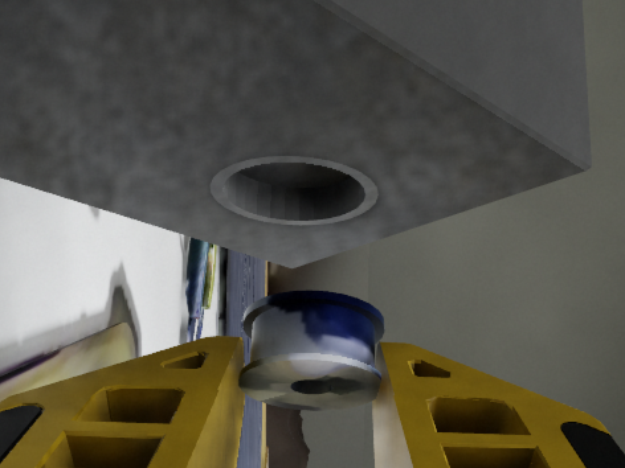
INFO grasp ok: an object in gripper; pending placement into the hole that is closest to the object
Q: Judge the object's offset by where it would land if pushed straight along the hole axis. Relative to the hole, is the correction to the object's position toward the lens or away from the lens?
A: Away from the lens

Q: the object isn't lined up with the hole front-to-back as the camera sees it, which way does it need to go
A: back, away from the camera

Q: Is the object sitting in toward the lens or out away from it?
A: in

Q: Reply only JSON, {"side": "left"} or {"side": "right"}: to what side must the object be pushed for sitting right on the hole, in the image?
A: {"side": "left"}

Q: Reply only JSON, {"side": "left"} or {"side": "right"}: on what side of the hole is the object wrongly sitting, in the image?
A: {"side": "right"}

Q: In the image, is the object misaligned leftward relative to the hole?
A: No

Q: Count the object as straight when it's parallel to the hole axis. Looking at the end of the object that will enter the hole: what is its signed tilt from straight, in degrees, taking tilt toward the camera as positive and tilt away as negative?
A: -10°

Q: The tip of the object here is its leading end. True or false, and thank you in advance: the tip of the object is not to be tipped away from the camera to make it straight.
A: True

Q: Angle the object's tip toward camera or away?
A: toward
